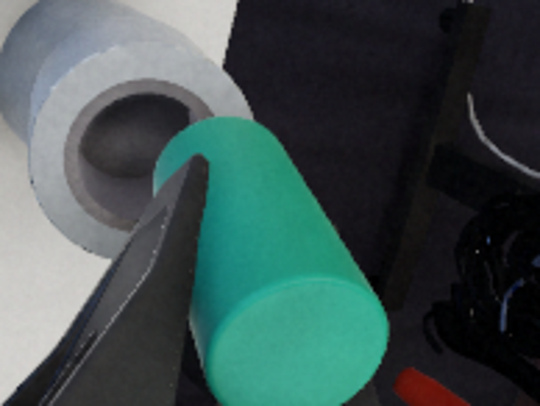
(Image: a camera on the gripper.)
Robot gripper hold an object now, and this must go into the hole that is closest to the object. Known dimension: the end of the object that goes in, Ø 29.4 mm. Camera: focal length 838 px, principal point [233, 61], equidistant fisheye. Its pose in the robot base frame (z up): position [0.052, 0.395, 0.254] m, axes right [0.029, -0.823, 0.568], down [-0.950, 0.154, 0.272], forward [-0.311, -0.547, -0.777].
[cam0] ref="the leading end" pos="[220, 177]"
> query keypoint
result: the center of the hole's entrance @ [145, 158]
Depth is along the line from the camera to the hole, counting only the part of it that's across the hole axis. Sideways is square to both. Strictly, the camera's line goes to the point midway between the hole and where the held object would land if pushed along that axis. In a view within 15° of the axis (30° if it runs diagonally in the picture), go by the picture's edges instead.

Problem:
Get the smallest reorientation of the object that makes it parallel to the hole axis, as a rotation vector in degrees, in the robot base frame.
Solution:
[0, 7, -3]

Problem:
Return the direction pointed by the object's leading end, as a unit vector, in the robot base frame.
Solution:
[0.01, -0.37, -0.93]

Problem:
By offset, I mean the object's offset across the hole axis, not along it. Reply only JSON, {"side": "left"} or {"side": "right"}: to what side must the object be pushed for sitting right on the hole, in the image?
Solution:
{"side": "left"}

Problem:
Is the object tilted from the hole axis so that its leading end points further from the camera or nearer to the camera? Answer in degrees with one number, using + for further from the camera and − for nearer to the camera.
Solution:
-7

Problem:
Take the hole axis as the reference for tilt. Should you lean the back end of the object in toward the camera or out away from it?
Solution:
toward
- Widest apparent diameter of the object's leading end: 137 px
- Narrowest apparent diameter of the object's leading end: 118 px
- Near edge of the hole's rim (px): [114, 100]
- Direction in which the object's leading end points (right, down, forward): [-0.22, -0.32, 0.92]
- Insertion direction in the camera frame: [-0.22, -0.19, 0.96]
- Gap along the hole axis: 18.0 mm
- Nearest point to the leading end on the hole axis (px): [155, 184]
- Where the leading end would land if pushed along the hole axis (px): [204, 152]
